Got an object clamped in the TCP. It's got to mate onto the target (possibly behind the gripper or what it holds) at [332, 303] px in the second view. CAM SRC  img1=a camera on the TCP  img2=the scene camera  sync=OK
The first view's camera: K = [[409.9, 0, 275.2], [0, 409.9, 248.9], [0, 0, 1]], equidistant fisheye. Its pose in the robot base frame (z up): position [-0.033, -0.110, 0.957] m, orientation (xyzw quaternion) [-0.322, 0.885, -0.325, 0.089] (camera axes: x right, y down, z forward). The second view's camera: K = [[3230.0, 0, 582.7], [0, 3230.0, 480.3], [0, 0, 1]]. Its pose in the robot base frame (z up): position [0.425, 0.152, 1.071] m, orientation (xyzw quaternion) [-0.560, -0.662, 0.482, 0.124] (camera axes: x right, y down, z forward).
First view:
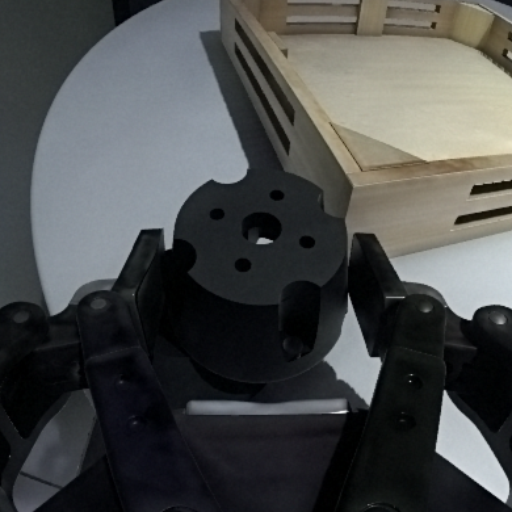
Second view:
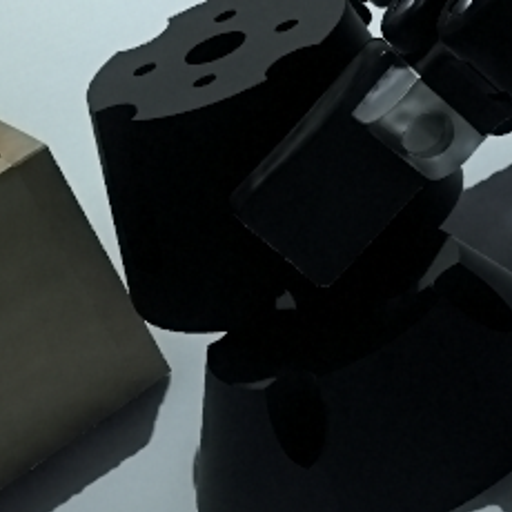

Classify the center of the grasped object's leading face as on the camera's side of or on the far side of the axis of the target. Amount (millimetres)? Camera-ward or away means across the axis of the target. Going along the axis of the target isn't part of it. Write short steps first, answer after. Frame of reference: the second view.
The second view: lower end at [296, 233], target at [332, 303]
The first view: lower end at [257, 296], target at [185, 296]
Let g be the gap along the axis, d the offset away from the second view's camera, and s the offset to the right in the second view
s ≈ 0.1 mm
In the second view it looks 13.9 mm out along the axis: 0.9 g + 0.43 d = 13.9
In the first view it looks 24.3 mm across the axis (right is positive): 0.94 d - 0.33 s = 24.3
Solving: g = 3.1 mm, d = 25.9 mm
Answer: far side, 25.9 mm
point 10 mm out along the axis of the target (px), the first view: [181, 280]
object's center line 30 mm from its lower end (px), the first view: [260, 243]
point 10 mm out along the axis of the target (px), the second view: [307, 255]
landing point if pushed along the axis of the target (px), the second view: [303, 247]
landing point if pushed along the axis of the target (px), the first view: [257, 300]
